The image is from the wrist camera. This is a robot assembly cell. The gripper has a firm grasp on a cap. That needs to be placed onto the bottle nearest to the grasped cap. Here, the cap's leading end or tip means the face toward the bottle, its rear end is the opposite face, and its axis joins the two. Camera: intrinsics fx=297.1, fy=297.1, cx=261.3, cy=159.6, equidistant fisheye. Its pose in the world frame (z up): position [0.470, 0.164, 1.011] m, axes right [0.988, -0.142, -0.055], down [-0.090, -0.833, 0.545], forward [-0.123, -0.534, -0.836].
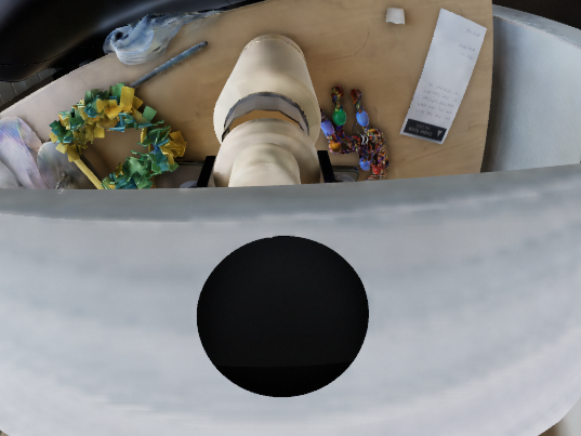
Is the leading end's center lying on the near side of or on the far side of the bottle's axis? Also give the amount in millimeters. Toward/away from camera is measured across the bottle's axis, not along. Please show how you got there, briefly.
Leading end at (267, 162), bottle at (264, 149)
Gap along the axis ≈ 6.6 mm
Pushed straight on, it lands at (268, 157)
Its miss has a component of 8.2 px to the far side
Scale that way ≈ 1.18 px/mm
Offset = 8.2 / 1.18 = 6.9 mm
=> Far side, 6.9 mm
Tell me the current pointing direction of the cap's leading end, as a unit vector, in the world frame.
[-0.01, -0.01, -1.00]
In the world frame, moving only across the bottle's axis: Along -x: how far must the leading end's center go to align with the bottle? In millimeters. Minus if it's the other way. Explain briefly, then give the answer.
Move right ≈ -2.9 mm, along [0.98, -0.20, 0.00]
Move to the far side ≈ -7.0 mm, along [-0.20, -0.98, 0.00]
x: -2.9 × 0.98 + -7.0 × -0.2 = -1.4 mm
=> 1.4
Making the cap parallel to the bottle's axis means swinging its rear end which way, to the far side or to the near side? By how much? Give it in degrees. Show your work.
Leading end at (267, 162)
20 mm back along its center line: (266, 179)
If it were straight, that would be at (266, 179)
The difference has a component of 0.2 px to the near side
At about 1.23 px/mm, that's 0.2 / 1.23 = 0.2 mm
Its rear end leans asin(0.2 / 20) = 1° that way, so its leading end points to the far side
=> Far side, 1°
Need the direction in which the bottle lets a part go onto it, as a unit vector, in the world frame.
[0.00, 0.00, -1.00]
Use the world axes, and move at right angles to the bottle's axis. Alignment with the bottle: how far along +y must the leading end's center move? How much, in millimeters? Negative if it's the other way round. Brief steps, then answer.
Move right ≈ -2.9 mm, along [0.98, -0.20, 0.00]
Move to the far side ≈ -7.0 mm, along [-0.20, -0.98, 0.00]
y: -2.9 × -0.2 + -7.0 × -0.98 = 7.4 mm
=> 7.4
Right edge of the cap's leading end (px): (316, 166)
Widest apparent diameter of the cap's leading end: 99 px
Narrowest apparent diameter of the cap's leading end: 83 px
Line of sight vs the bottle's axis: 31°
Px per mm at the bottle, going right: 1.4
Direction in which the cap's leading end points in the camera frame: [0.04, -0.54, 0.84]
